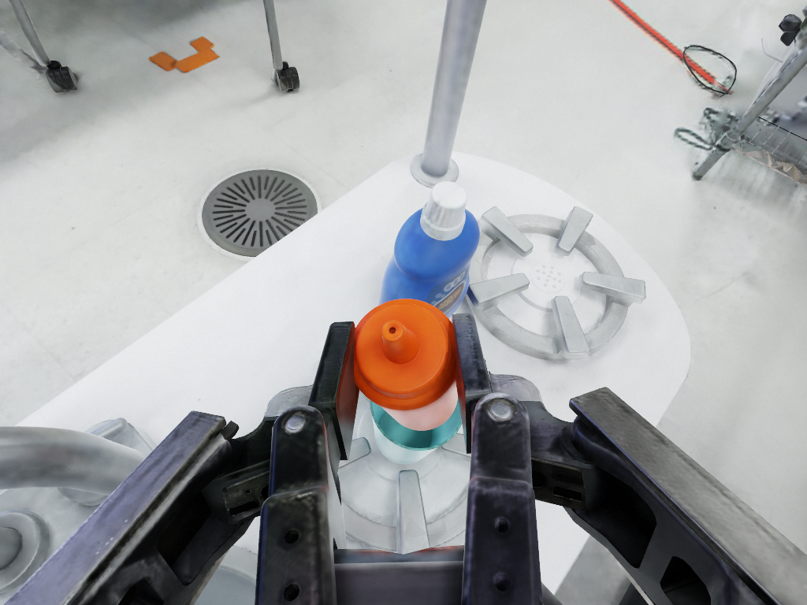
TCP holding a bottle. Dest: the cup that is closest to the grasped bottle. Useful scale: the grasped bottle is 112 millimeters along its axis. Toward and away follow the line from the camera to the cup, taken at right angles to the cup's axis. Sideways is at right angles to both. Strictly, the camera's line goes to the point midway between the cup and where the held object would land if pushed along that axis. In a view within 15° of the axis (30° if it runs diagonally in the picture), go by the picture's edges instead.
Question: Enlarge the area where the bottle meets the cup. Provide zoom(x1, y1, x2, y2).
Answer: zoom(270, 210, 600, 540)
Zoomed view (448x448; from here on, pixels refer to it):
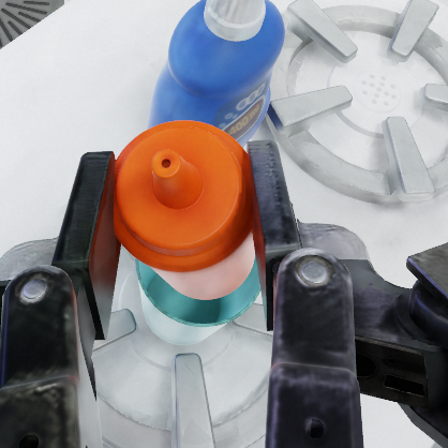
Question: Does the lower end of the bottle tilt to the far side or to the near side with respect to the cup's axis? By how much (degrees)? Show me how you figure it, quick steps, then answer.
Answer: Lower end at x=205, y=248
50 mm back along its center line: x=194, y=222
If it were straight, that would be at x=228, y=192
The difference has a component of 38.8 px to the near side
At about 3.27 px/mm, that's 38.8 / 3.27 = 11.9 mm
Its upper end leans asin(11.9 / 50) = 14° that way, so its lower end points to the far side
Final answer: 14° to the far side
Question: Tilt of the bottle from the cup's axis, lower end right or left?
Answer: Right
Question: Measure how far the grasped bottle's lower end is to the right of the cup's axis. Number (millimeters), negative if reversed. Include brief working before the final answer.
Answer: Lower end at x=205, y=248, cup at x=201, y=259
Gap along the axis ≈ 13.1 mm
Pushed straight in, it lands at x=200, y=260
Its miss has a component of 0.1 px left
Scale that way ≈ 2.71 px/mm
Offset = 0.1 / 2.71 = 0.0 mm
Final answer: 0.0
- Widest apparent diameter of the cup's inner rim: 126 px
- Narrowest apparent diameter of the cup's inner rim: 119 px
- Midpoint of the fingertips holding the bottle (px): x=181, y=176
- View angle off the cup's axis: 19°
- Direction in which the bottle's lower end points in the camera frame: [0.10, 0.33, 0.94]
